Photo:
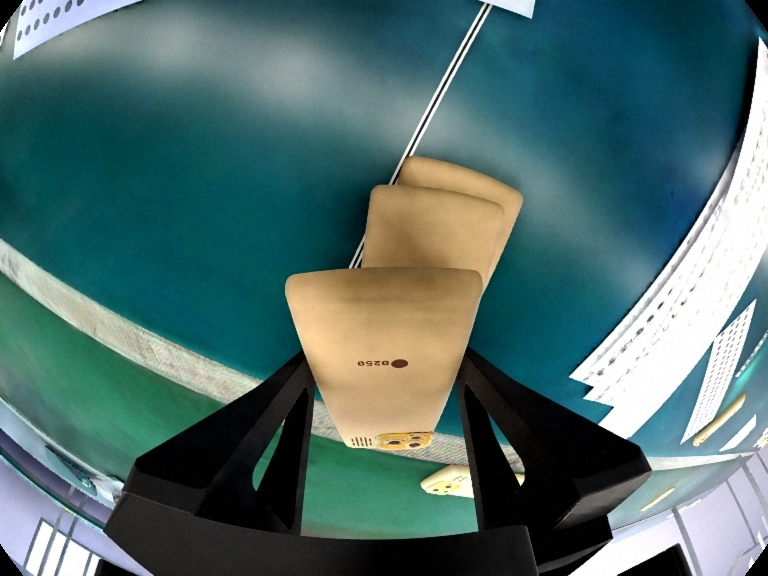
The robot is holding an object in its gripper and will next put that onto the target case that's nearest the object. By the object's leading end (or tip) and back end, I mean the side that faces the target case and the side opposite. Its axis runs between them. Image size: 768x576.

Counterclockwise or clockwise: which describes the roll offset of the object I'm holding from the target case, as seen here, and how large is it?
Counterclockwise, 8°.

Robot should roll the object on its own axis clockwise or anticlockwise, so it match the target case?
clockwise

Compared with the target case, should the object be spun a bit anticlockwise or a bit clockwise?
clockwise

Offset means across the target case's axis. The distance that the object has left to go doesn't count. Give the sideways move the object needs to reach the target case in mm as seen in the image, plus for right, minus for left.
+14.5 mm

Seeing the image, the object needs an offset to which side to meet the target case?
The right

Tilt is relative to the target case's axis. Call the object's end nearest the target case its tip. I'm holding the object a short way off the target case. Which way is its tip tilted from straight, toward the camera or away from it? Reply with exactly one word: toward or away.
toward

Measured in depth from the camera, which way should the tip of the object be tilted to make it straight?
Away from the camera

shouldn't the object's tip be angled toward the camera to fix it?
no

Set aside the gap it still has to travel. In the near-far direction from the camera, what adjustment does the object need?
Move it nearer the camera.

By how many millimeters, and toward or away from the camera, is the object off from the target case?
6.5 mm away from the camera.
